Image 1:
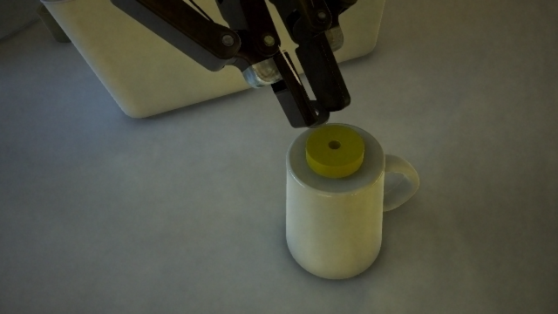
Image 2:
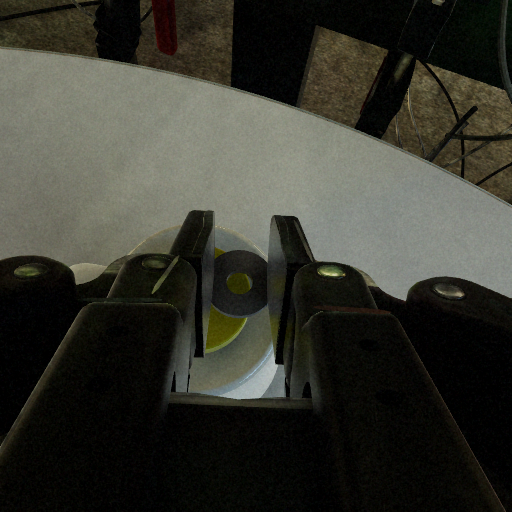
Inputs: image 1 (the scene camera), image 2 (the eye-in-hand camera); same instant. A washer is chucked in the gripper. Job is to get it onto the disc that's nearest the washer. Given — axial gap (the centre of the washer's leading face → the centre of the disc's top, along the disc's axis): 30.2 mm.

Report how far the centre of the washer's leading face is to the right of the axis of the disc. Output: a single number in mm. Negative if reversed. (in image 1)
-12.8

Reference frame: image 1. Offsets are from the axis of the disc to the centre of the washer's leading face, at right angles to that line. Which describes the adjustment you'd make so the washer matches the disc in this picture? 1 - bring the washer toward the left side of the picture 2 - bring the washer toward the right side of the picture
2

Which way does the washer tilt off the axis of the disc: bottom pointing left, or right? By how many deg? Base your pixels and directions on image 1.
left, 4 deg

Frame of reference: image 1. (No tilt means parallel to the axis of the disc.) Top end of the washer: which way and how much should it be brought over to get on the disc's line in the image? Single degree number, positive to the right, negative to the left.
-4°

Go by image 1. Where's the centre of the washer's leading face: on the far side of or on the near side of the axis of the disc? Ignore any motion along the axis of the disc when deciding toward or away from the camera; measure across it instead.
near side

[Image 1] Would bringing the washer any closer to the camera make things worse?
Yes
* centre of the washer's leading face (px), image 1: [312, 115]
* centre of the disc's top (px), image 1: [334, 144]
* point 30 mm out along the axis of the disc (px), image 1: [335, 107]
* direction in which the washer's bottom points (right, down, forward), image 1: [0.04, 0.58, 0.82]
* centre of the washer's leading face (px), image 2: [239, 284]
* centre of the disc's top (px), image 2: [196, 295]
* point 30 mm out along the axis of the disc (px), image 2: [190, 269]
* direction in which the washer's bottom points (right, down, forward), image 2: [-0.07, 0.43, 0.90]
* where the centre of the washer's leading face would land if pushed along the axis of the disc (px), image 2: [236, 307]
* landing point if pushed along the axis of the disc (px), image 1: [313, 151]

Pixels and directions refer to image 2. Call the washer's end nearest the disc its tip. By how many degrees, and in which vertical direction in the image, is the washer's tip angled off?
7° down

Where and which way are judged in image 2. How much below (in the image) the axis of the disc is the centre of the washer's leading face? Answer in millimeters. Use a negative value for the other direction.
4.0
